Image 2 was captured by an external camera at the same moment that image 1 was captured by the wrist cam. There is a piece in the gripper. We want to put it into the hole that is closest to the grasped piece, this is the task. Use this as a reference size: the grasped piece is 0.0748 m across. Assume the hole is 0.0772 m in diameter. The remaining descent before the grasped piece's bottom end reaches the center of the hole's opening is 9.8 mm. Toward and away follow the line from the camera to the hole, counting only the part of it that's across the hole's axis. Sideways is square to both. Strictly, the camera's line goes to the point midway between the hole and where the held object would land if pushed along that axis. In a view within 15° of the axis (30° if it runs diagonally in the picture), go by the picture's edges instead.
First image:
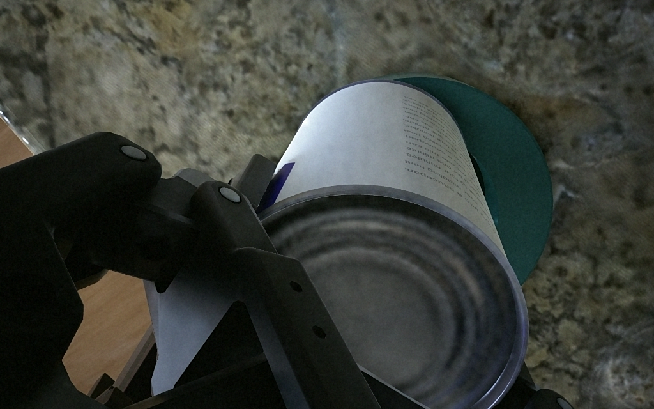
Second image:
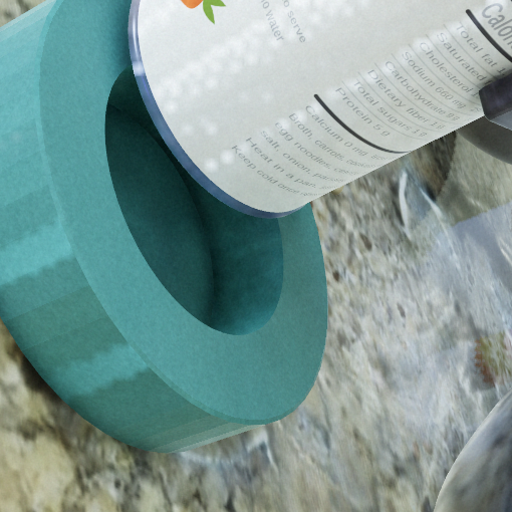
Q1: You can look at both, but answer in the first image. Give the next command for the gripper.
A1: Tilt the piece's rear end 6 degrees right and 5 degrees towards the camera, pivoting on its leading end. Move the piece 8.9 mm right and 30.0 mm away from the camera. Then guide it straight in.
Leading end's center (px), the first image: [377, 167]
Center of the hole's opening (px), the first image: [412, 218]
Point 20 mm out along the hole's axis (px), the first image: [418, 234]
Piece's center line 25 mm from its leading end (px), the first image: [375, 190]
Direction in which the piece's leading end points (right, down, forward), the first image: [0.12, -0.42, 0.90]
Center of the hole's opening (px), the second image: [200, 196]
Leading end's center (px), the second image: [229, 90]
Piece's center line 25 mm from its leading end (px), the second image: [298, 49]
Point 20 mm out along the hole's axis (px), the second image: [262, 169]
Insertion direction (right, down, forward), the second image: [-0.81, 0.29, 0.51]
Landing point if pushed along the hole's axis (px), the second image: [200, 104]
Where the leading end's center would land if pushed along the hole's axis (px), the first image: [376, 162]
